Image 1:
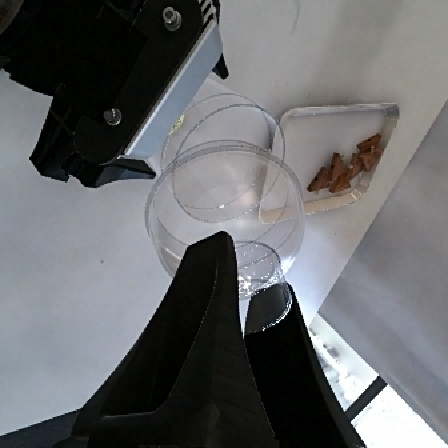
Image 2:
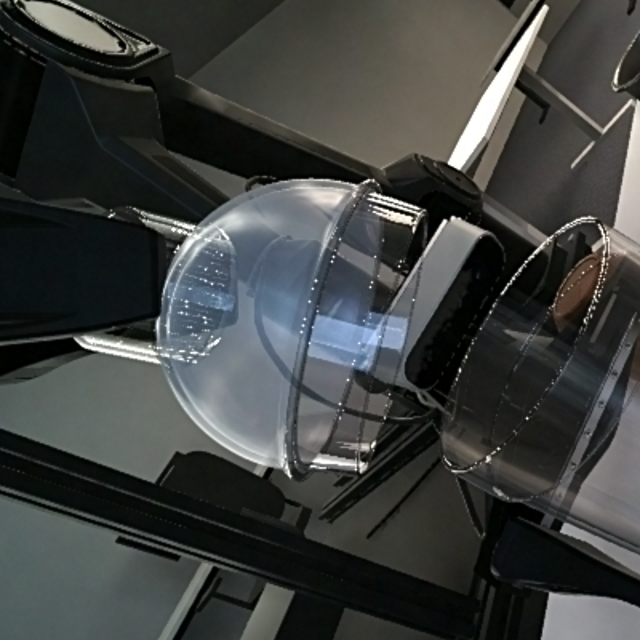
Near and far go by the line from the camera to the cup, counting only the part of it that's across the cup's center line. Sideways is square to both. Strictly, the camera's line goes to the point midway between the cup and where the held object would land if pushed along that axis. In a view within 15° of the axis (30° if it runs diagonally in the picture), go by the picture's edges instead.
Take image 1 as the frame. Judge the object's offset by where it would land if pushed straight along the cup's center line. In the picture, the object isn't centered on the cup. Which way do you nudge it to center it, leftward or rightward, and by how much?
Rightward, 18.5 mm
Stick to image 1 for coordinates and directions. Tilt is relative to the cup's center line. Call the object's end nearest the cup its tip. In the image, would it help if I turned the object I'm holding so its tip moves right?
No
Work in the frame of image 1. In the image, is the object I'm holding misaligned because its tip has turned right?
Yes
